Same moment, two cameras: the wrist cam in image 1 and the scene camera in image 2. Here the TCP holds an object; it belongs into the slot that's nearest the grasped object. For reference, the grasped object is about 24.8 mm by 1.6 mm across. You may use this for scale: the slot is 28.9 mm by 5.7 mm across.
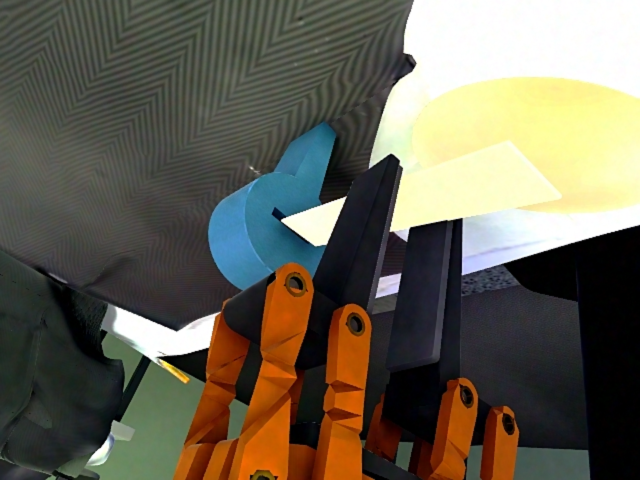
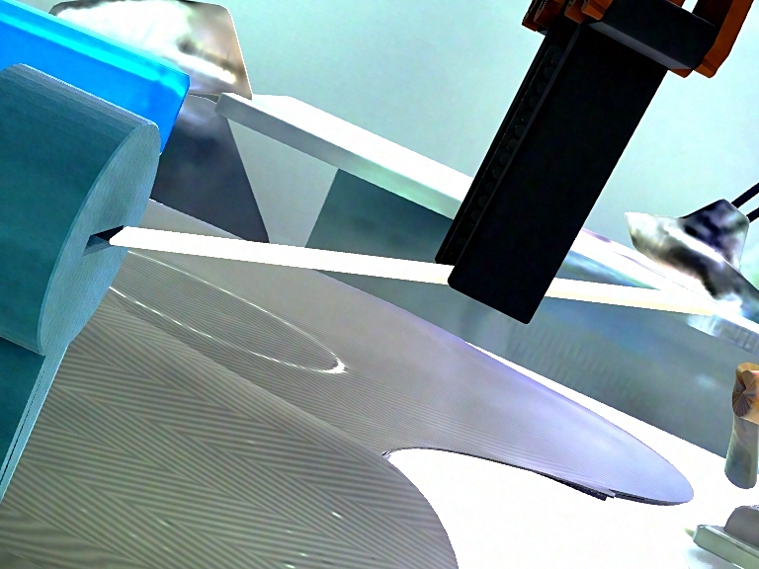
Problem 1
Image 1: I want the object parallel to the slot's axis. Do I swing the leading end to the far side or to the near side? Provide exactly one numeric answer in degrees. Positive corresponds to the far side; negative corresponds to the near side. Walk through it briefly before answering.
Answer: Leading end at x=299, y=232
50 mm back along its center line: x=347, y=220
If it were straight, that would be at x=367, y=204
The difference has a component of 19.9 px to the near side
At about 1.3 px/mm, that's 19.9 / 1.3 = 15.3 mm
Its tail end leans asin(15.3 / 50) = 18° that way, so its leading end points to the far side
Answer: -18
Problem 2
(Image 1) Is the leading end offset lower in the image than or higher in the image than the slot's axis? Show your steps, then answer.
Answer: Leading end at x=299, y=232, slot at x=291, y=226
Gap along the axis ≈ 3.6 mm
Pushed straight in, it lands at x=294, y=234
Its miss has a component of 9.2 px toward the bottom of the picture
Scale that way ≈ 1.79 px/mm
Offset = 9.2 / 1.79 = 5.1 mm
Answer: lower
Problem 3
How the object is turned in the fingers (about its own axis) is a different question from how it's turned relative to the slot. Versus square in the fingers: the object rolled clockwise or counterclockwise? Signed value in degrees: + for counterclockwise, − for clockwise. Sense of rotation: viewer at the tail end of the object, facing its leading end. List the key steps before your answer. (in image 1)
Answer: Across its leading end, its midline runs from x=281, y=220 to x=315, y=245
Square in the fingers, that would run from x=281, y=220 to x=316, y=245
So it's rolled about 1° clockwise
Answer: -1
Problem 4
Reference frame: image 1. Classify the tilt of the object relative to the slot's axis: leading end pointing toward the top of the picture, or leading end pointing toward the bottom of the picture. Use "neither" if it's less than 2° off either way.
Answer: up
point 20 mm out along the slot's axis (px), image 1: x=316, y=215
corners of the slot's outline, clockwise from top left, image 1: x=274, y=206, x=311, y=236, x=308, y=244, x=271, y=214
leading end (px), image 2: x=117, y=235
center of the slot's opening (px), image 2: x=103, y=240
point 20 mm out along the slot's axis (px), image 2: x=176, y=273
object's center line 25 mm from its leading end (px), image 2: x=219, y=247
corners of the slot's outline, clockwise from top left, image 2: x=90, y=235, x=124, y=225, x=115, y=244, x=81, y=257
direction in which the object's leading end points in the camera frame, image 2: [-0.99, -0.12, -0.07]
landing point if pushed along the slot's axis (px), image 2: x=104, y=229
